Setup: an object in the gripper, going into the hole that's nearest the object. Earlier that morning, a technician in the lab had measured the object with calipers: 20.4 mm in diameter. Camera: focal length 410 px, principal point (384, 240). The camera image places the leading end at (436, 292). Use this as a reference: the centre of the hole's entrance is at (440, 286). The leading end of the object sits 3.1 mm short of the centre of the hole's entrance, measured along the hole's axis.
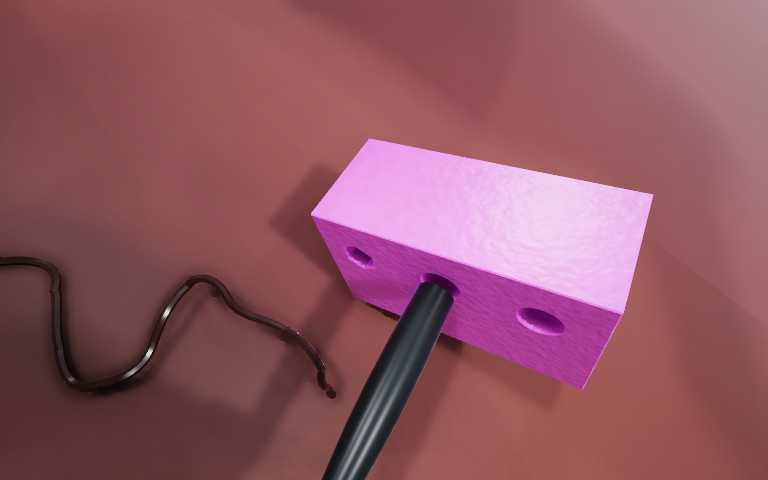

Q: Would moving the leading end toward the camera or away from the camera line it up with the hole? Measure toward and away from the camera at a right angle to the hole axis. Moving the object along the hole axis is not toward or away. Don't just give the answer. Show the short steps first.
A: Leading end at (436, 292), hole at (440, 286)
Gap along the axis ≈ 3.1 mm
Pushed straight in, it lands at (439, 287)
Its miss has a component of 1.6 px away from the camera
Scale that way ≈ 0.86 px/mm
Offset = 1.6 / 0.86 = 1.9 mm
Answer: toward
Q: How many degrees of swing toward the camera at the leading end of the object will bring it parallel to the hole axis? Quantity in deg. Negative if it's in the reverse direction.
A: -1
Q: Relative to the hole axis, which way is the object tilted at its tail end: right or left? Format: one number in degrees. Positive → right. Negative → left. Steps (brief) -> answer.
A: Leading end at (436, 292)
50 mm back along its center line: (390, 385)
If it were straight, that would be at (389, 384)
The difference has a component of 1.5 px right
At about 2.29 px/mm, that's 1.5 / 2.29 = 0.7 mm
Its tail end leans asin(0.7 / 50) = 1° that way, so its leading end points left
Answer: 1
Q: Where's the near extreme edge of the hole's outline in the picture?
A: (444, 277)
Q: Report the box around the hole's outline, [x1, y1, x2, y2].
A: [420, 273, 460, 299]
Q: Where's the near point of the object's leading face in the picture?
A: (440, 285)
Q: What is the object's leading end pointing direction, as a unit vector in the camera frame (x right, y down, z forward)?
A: [0.47, -0.76, 0.45]
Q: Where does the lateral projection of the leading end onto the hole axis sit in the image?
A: (437, 291)
